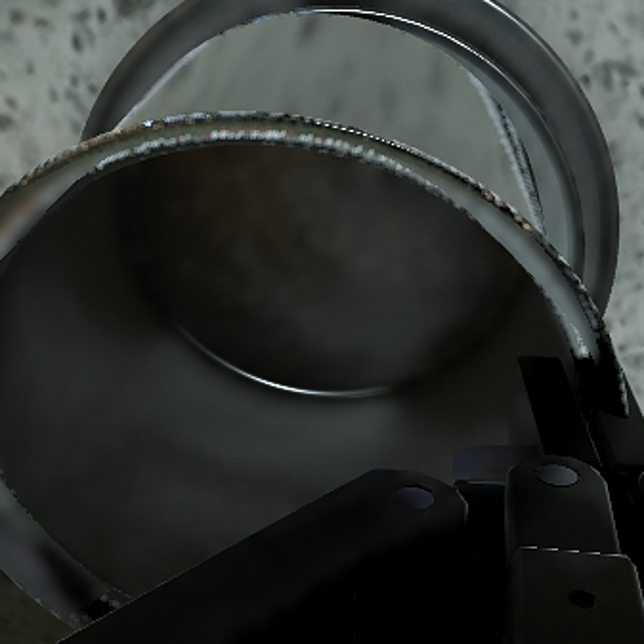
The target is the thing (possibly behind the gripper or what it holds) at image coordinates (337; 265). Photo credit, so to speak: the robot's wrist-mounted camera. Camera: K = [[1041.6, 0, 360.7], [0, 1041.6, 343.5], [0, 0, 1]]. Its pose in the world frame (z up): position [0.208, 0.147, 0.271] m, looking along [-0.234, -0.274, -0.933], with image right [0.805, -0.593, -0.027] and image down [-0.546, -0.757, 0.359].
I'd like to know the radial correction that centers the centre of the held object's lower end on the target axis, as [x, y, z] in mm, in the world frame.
[-5.6, -10.9, 0.0]

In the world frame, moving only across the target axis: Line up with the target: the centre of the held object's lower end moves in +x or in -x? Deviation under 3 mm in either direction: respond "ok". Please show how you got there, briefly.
Move right ≈ 4.4 mm, along [0.67, -0.74, 0.00]
Move away from the camera ≈ 11.5 mm, along [-0.74, -0.67, 0.00]
x: 4.4 × 0.67 + 11.5 × -0.74 = -5.6 mm
=> -x

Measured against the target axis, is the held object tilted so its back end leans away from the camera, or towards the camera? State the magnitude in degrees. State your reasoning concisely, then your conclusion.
If it were straight, the held object would be seen about 15° from end-on
It's seen about 26° from end-on
Its back end leans 26 - 15 = 11° away from the camera, so its leading end points towards the camera
=> Away, 11°

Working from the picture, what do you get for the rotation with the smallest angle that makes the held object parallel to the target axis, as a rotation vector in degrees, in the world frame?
[-7, 8, 0]

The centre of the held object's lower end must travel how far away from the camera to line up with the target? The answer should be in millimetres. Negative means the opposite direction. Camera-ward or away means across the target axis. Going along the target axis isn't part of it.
11.5

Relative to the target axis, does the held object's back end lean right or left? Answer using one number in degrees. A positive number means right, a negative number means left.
-1

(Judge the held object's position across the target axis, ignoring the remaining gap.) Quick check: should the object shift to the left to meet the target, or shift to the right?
It should shift to the right.

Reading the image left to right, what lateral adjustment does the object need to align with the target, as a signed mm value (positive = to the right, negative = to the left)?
+4.4 mm
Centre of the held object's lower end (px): (325, 223)
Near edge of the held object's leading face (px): (364, 18)
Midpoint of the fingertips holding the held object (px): (558, 413)
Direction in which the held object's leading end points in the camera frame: [0.08, -0.52, 0.85]
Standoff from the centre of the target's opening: 9.8 mm
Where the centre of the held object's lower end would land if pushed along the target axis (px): (327, 212)
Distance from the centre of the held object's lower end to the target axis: 12.3 mm
